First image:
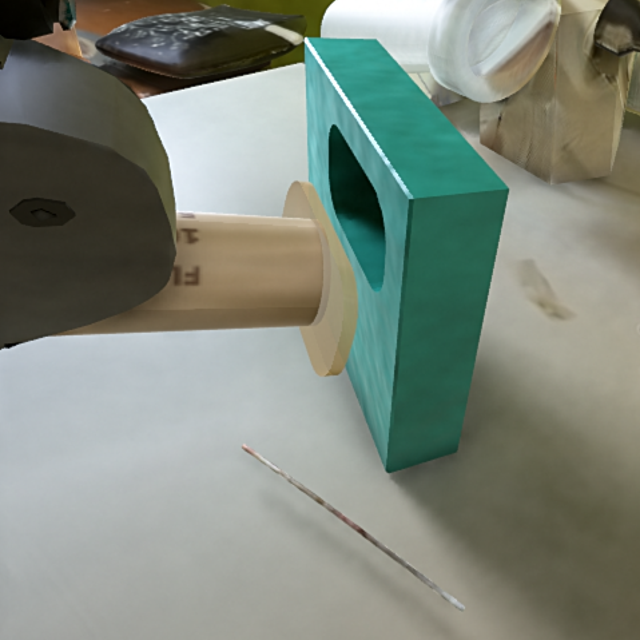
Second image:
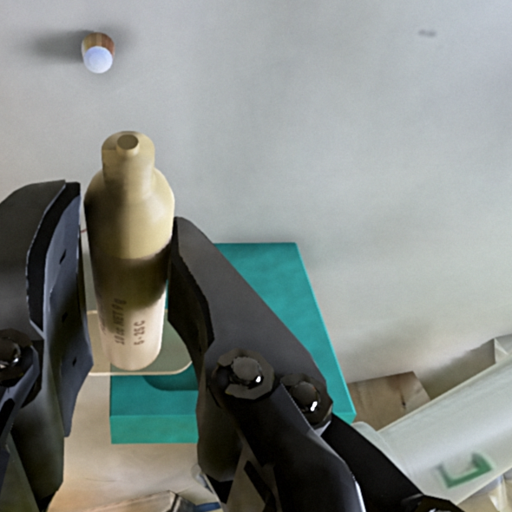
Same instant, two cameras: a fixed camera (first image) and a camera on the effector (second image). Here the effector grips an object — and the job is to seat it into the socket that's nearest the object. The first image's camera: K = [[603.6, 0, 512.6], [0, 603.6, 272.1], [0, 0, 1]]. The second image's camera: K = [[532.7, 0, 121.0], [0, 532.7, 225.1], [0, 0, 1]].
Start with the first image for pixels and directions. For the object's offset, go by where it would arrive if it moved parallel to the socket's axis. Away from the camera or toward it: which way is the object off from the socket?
toward
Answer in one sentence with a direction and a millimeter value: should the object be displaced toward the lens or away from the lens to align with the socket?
It should be displaced 20.6 mm away from the lens.
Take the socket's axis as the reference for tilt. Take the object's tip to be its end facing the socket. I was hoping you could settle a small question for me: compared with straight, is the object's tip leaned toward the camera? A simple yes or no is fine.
No
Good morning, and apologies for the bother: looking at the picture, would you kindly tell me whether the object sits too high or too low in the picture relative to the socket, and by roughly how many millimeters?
Too low, by 11.9 mm
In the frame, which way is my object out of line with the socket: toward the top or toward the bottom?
bottom
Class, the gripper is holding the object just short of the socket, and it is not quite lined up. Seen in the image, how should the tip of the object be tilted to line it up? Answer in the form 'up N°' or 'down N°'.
up 9.7°
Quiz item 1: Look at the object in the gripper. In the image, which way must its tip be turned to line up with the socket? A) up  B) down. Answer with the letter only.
A
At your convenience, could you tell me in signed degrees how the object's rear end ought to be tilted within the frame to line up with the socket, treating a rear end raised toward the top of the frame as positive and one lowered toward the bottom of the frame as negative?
-9.7°
